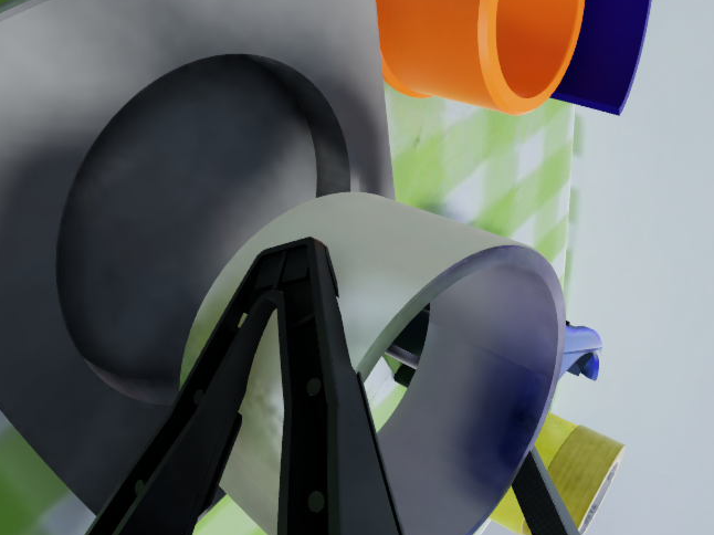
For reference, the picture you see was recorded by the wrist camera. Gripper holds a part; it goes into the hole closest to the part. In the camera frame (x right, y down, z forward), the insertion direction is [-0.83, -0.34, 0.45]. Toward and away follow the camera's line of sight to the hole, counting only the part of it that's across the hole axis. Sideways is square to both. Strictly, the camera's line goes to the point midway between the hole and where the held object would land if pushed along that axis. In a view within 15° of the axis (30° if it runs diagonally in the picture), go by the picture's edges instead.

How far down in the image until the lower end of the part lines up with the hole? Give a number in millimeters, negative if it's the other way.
-12.3
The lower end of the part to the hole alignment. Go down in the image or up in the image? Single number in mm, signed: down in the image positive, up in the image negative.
-12.3
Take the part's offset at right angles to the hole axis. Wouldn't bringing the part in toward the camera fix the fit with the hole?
Yes
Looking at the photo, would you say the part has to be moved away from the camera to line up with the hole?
No
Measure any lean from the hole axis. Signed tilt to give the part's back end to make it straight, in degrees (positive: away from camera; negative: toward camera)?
+8°
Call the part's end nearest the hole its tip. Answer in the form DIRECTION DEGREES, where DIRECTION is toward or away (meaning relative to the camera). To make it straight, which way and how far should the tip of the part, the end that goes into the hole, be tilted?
toward 8
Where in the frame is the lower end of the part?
(329, 356)
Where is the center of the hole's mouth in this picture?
(226, 241)
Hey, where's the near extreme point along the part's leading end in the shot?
(205, 292)
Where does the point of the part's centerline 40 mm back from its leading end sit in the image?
(450, 430)
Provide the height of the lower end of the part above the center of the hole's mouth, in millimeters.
24.0 mm
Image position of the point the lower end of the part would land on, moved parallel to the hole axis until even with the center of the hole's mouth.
(266, 319)
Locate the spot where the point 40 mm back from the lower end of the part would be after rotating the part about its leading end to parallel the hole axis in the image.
(461, 430)
